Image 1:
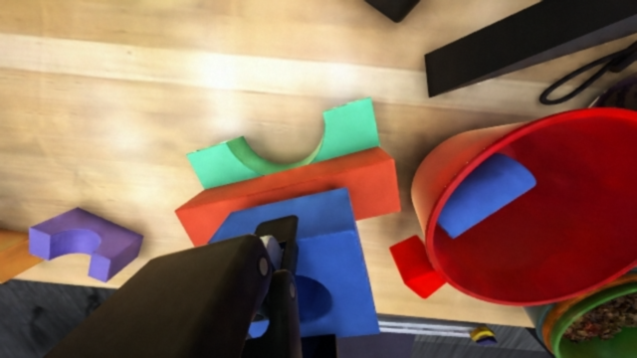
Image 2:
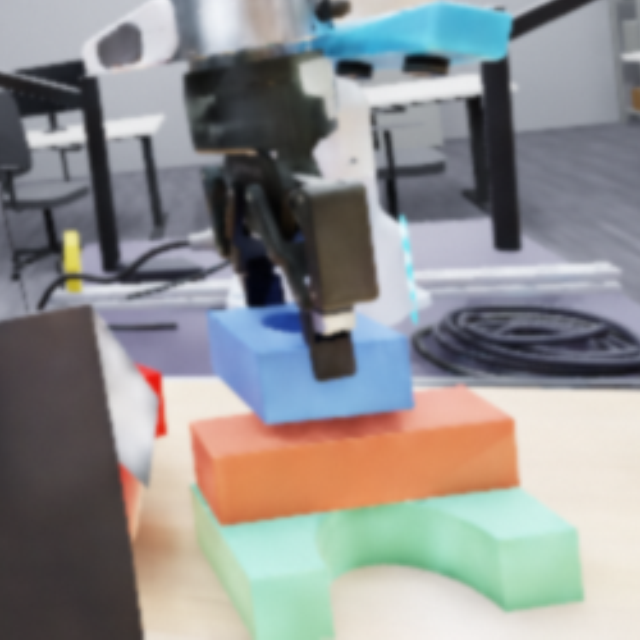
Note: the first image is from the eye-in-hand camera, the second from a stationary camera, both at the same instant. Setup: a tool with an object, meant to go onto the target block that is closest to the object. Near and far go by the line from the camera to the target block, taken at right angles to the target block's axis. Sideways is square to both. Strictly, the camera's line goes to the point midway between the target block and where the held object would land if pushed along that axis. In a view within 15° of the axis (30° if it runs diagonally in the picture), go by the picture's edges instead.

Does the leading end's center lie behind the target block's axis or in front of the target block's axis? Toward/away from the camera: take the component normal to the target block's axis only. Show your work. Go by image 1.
Image 1: leading end at (304, 245), target block at (284, 212)
Image 2: leading end at (304, 389), target block at (341, 418)
Let g be the gap along the axis, d the offset away from image 1's camera, and s the offset to the right in image 1
s ≈ 17.9 mm
In image 1 it looks 16.6 mm out along the axis: 0.53 g + 0.84 d - 0.11 s = 16.6
In image 2 it looks 13.8 mm out along the axis: 0.88 g + 0.47 d + 0.03 s = 13.8
Solving: g = 4.9 mm, d = 19.0 mm
Final answer: Behind
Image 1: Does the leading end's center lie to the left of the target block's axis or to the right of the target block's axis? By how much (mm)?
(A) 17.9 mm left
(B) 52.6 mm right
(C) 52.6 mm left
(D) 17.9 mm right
D
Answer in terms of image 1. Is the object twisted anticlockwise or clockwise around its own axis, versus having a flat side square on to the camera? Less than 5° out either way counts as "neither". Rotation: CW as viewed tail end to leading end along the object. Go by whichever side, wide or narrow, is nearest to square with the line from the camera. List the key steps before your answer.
Across its leading end, its midline runs from (253, 254) to (359, 235)
Square to the camera, that would run from (248, 237) to (358, 253)
So it's rolled about 24° anticlockwise
Final answer: Anticlockwise
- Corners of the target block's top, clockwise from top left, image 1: (172, 211), (395, 158), (402, 212), (197, 255)
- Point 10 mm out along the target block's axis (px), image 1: (281, 220)
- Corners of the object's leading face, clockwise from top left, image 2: (212, 372), (337, 358), (416, 409), (265, 425)
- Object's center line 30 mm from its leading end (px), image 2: (298, 336)
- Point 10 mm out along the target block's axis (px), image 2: (339, 400)
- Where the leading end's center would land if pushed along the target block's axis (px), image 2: (305, 397)
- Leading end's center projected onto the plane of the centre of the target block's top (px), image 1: (304, 240)
